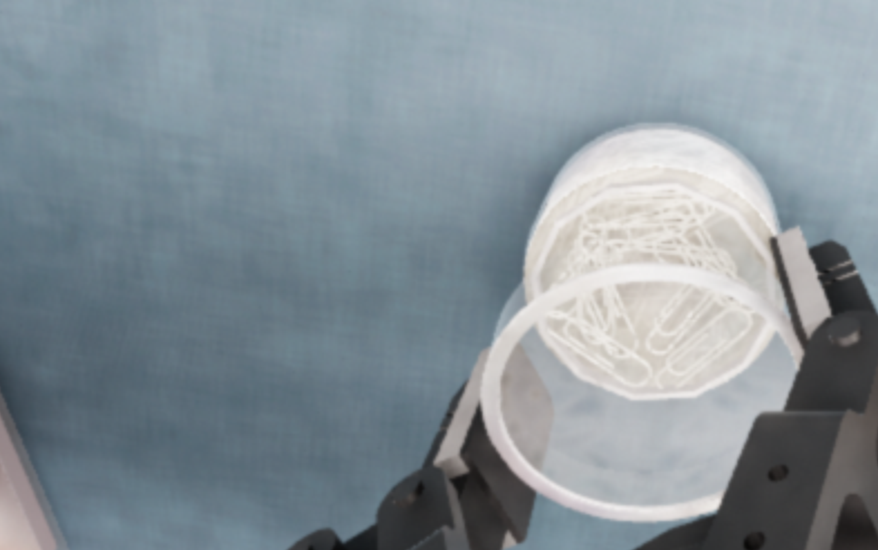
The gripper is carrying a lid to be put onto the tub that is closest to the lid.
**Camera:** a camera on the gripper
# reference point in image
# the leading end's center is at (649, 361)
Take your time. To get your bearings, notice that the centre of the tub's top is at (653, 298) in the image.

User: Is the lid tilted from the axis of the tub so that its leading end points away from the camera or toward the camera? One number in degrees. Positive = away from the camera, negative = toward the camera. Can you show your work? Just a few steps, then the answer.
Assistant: Leading end at (649, 361)
10 mm back along its center line: (650, 398)
If it were straight, that would be at (647, 394)
The difference has a component of 4.7 px away from the camera
At about 4.54 px/mm, that's 4.7 / 4.54 = 1.0 mm
Its rear end leans asin(1.0 / 10) = 6° that way, so its leading end points toward the camera
So: -6

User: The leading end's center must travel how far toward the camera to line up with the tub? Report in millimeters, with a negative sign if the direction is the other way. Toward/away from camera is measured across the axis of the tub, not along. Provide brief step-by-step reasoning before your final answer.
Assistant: Leading end at (649, 361), tub at (653, 298)
Gap along the axis ≈ 18.4 mm
Pushed straight on, it lands at (653, 311)
Its miss has a component of 13.1 px away from the camera
Scale that way ≈ 3.98 px/mm
Offset = 13.1 / 3.98 = 3.3 mm
So: 3.3
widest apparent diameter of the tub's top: 249 px
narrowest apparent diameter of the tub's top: 215 px
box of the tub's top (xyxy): [530, 183, 776, 400]
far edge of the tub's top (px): (645, 401)
